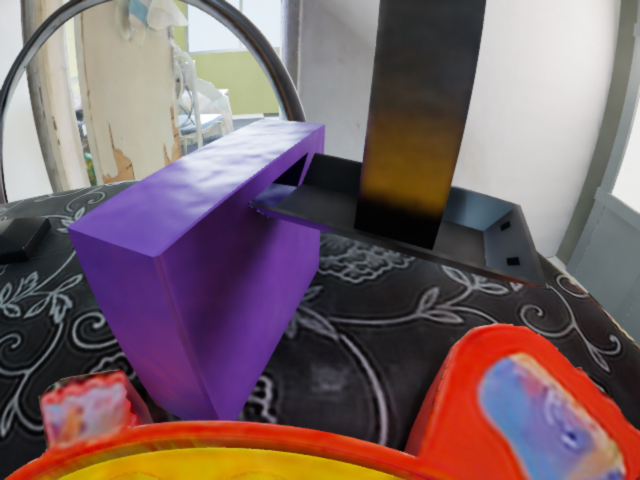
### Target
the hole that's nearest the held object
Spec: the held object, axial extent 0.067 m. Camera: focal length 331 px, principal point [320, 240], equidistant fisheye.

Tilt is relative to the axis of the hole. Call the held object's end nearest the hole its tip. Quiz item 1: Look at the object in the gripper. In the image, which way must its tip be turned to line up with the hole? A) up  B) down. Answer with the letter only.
B
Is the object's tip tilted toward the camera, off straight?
No.
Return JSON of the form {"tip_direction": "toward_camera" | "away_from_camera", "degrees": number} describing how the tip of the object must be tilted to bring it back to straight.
{"tip_direction": "toward_camera", "degrees": 3}
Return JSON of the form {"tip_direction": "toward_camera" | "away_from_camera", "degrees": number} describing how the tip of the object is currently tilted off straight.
{"tip_direction": "away_from_camera", "degrees": 3}
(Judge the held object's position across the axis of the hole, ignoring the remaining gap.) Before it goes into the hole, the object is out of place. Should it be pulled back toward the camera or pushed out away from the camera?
Pushed out
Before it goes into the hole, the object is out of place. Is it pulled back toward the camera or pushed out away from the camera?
Pulled back
